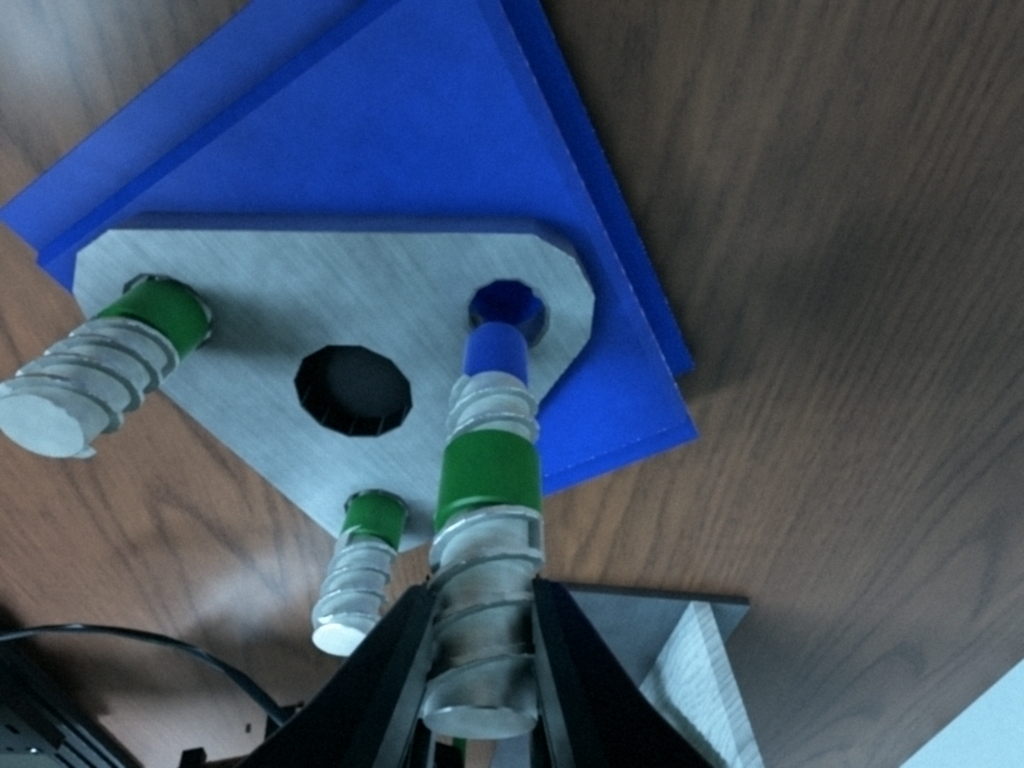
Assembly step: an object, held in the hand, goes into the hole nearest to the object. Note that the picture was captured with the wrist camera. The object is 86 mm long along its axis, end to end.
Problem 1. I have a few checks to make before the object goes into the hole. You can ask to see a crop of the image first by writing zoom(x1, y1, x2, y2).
zoom(340, 240, 650, 550)
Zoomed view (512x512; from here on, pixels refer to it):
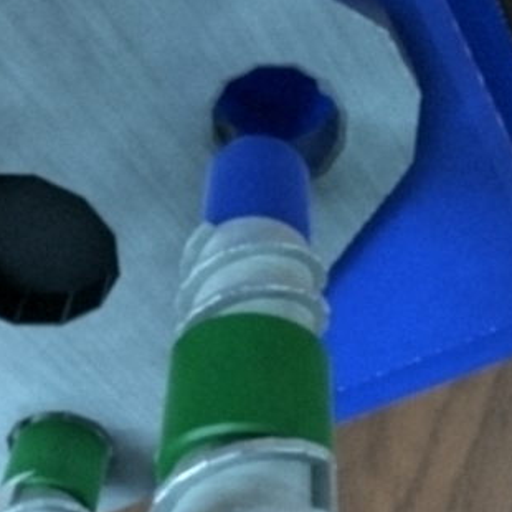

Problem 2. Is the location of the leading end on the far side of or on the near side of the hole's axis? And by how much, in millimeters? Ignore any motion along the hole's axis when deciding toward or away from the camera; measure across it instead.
far side, 3 mm

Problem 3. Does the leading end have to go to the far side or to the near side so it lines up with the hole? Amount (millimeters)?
near side, 3 mm

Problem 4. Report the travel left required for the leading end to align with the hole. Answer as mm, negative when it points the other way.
-2

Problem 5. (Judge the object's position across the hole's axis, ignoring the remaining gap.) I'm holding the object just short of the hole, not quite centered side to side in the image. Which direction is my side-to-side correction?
Rightward.

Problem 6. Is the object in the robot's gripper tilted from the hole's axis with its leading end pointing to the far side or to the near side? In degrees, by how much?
near side, 8°

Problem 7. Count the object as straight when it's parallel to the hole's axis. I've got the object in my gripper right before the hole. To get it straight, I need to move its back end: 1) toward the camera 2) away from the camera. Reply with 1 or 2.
1

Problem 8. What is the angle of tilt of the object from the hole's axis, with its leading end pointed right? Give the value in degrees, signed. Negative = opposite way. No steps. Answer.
0
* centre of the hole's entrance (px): x=275, y=128
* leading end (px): x=258, y=167
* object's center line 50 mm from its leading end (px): x=247, y=440
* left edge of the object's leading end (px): x=213, y=165
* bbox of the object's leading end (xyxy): [213, 130, 303, 201]
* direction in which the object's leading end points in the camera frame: [0.01, -0.69, 0.73]
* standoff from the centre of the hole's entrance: 8 mm
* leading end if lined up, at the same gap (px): x=275, y=152
